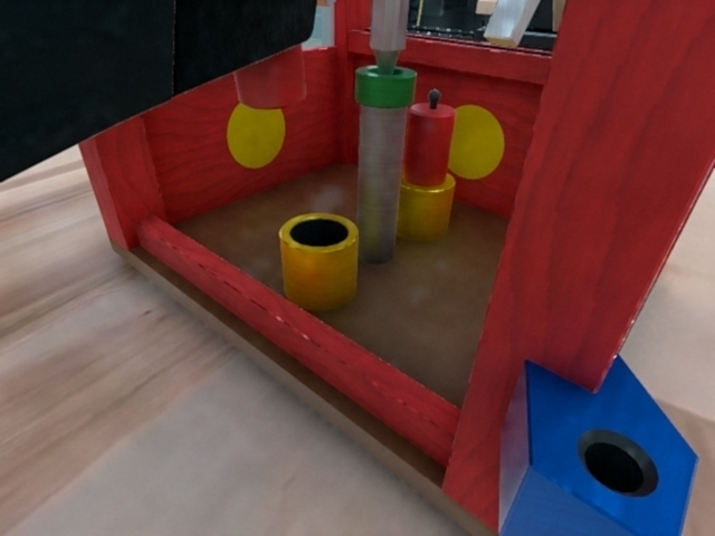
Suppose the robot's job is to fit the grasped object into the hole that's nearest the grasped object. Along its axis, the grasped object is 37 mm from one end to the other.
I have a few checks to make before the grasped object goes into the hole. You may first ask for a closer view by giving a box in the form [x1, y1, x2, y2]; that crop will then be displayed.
[140, 40, 440, 340]
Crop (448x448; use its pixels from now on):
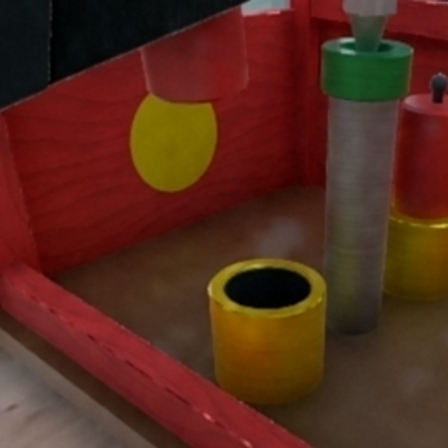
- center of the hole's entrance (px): [267, 285]
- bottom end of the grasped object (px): [199, 89]
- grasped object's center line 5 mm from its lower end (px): [194, 51]
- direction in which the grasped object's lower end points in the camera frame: [0.02, 0.79, 0.62]
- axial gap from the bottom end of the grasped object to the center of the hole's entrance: 32.3 mm

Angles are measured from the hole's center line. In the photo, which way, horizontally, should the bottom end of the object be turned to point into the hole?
Left

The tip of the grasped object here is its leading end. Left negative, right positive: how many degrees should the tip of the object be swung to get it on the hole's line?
-4°

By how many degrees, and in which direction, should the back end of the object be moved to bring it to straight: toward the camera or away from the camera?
3°, away from the camera

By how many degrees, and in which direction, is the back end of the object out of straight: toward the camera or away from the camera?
3°, toward the camera

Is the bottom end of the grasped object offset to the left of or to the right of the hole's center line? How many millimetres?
left, 9.1 mm

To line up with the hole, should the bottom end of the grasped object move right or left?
right
